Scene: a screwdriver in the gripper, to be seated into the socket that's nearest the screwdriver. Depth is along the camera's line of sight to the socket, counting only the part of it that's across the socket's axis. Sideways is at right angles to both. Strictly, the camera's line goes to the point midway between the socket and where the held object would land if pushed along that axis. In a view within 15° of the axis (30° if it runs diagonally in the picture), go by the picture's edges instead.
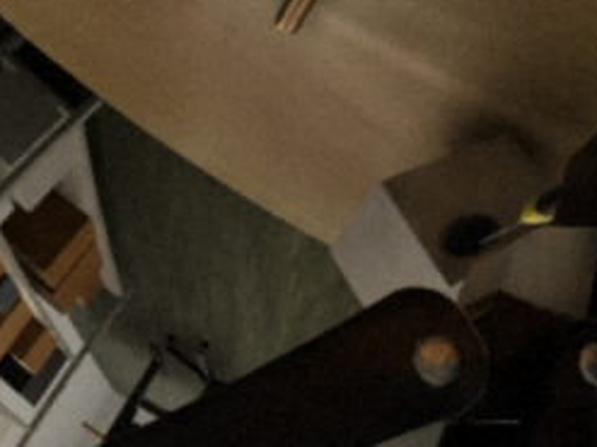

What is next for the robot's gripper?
Tilt the screwdriver's rear end 6° toward the top of the picture and 10° further from the camera, pivoting on its leading end. Shift the screwdriver 2.6 mm toward the top of the picture and 5.7 mm further from the camera. Then guide it straight in.

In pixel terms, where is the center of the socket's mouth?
(471,235)

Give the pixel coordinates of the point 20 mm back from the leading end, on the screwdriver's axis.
(517,221)

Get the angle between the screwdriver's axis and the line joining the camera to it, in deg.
30°

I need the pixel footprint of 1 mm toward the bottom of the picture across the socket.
3.9

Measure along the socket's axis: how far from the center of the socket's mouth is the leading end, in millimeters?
6.6 mm

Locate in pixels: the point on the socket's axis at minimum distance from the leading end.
(483,224)

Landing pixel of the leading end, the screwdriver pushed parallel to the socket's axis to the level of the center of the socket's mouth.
(465,254)

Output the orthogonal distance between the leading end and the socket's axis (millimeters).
6.2 mm
